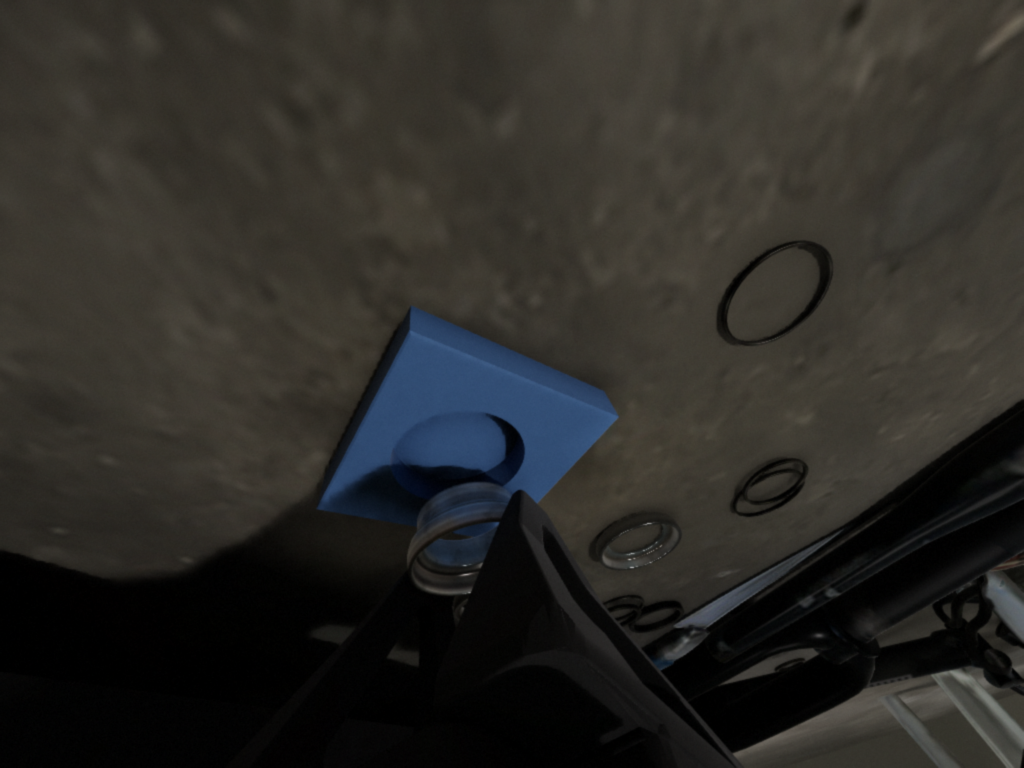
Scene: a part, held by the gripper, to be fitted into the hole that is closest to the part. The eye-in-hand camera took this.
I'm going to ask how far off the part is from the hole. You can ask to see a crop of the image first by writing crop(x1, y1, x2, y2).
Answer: crop(310, 350, 580, 620)
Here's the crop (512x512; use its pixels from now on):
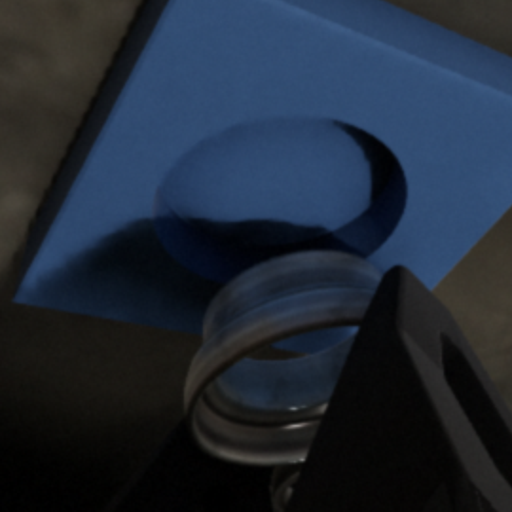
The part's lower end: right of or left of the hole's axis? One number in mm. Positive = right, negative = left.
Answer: 0.6
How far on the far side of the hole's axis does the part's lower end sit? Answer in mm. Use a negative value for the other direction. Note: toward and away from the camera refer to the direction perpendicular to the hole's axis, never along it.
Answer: 17.6
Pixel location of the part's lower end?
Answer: [297, 310]
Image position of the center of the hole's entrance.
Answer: [283, 210]
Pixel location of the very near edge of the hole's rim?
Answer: [274, 116]
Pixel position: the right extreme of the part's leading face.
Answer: [386, 290]
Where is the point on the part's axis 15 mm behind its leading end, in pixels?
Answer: [312, 385]
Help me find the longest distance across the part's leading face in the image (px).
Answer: 189 px
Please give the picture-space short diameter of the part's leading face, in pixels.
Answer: 108 px
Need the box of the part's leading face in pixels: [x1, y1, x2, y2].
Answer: [202, 247, 386, 364]
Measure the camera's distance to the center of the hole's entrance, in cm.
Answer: 13.4 cm
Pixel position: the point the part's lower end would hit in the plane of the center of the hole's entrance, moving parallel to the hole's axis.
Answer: [293, 271]
